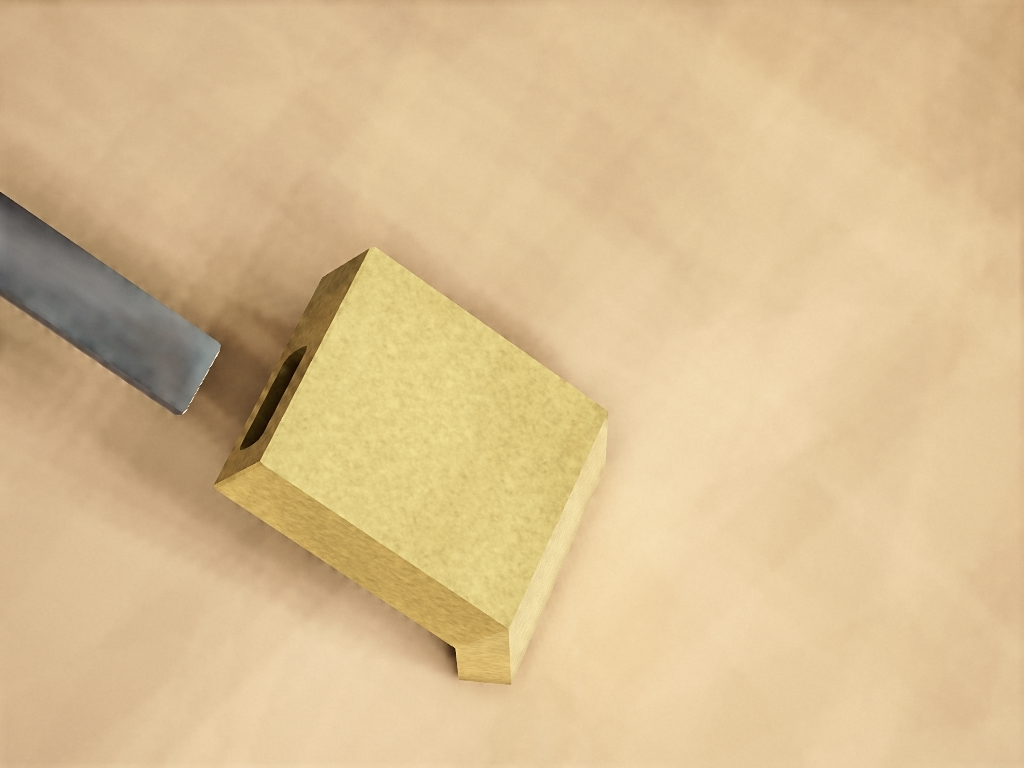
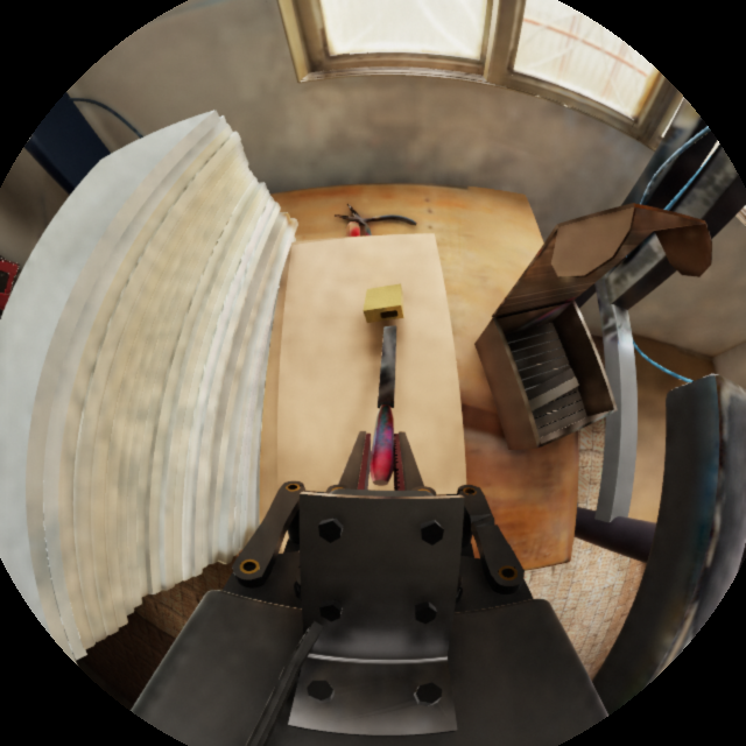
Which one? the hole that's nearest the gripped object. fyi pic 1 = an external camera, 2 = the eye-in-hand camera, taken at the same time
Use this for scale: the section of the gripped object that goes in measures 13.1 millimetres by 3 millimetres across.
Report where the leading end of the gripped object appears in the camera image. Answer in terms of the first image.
[201, 381]
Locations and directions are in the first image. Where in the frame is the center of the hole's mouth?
[273, 397]
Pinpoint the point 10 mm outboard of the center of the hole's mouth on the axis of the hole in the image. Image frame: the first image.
[217, 359]
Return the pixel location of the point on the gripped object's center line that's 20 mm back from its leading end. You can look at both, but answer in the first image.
[89, 305]
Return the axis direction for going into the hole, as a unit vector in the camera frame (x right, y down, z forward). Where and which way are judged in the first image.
[0.78, 0.55, 0.30]
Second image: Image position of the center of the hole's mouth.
[389, 314]
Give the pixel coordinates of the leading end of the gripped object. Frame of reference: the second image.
[390, 326]
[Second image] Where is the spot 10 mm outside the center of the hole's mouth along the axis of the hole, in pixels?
[388, 320]
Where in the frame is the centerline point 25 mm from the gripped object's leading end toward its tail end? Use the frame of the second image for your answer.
[389, 342]
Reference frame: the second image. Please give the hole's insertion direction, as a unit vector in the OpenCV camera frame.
[0.07, -0.72, 0.69]
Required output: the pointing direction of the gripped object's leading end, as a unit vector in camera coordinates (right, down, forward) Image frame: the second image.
[0.08, -0.71, 0.70]
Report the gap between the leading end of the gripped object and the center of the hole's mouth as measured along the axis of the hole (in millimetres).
8.0
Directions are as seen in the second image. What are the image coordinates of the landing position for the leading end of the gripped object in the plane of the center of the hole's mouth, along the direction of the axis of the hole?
[390, 322]
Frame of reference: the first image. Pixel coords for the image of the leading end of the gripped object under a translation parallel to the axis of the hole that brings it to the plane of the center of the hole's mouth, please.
[245, 411]
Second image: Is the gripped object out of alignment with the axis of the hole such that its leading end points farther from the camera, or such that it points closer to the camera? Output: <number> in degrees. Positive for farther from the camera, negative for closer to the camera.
0
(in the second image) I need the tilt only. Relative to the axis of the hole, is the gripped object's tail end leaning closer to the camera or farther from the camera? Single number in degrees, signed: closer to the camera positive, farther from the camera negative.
0
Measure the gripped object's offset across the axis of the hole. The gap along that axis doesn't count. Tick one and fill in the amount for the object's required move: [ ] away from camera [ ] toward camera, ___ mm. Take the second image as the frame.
Toward camera, 9.8 mm
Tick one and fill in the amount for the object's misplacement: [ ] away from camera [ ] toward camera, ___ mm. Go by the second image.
Away from camera, 9.8 mm
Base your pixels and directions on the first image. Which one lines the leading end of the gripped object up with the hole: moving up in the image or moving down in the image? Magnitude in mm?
3.9 mm up
